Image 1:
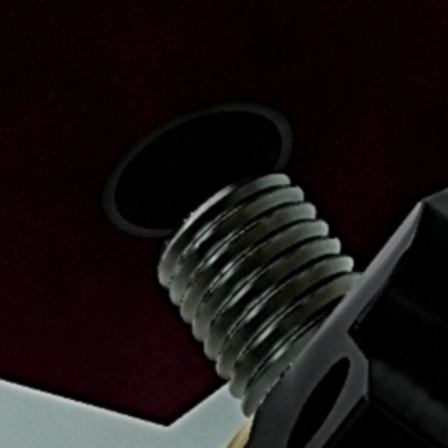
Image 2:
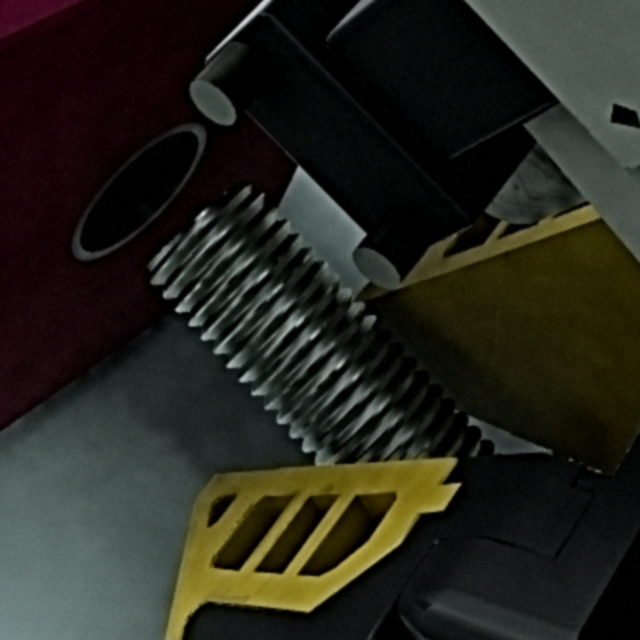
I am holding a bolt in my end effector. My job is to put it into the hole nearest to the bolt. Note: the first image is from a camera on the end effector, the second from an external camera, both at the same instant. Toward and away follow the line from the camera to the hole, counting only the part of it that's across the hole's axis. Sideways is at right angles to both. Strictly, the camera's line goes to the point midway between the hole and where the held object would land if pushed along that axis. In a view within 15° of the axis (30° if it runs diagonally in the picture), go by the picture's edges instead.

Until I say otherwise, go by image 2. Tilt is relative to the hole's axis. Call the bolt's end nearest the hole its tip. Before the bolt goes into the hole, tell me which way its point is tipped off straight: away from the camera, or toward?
Toward
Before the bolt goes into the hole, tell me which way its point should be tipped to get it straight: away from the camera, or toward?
Away
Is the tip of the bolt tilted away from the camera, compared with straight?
No
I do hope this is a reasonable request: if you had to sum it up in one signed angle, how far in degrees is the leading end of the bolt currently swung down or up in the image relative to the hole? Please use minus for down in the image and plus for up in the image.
+4°
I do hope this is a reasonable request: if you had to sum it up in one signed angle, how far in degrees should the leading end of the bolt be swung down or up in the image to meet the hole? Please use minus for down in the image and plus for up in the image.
-4°
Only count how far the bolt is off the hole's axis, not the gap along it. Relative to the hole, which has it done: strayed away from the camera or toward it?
toward
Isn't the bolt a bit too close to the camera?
Yes
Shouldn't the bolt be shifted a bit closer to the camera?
No
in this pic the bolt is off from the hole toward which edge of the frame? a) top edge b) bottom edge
a
